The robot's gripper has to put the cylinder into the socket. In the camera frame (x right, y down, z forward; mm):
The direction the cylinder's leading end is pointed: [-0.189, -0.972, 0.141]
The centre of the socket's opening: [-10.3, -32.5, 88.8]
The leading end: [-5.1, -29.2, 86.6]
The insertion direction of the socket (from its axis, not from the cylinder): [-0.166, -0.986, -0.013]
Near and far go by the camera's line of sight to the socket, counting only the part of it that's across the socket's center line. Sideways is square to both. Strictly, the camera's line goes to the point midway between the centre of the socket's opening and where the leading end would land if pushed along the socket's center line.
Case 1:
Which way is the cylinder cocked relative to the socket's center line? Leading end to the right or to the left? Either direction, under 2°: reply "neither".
neither

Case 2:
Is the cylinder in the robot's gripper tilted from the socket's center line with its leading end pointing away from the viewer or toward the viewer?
Away

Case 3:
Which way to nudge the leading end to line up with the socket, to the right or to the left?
Left

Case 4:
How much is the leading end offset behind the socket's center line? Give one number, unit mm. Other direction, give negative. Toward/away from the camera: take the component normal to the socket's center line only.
-2
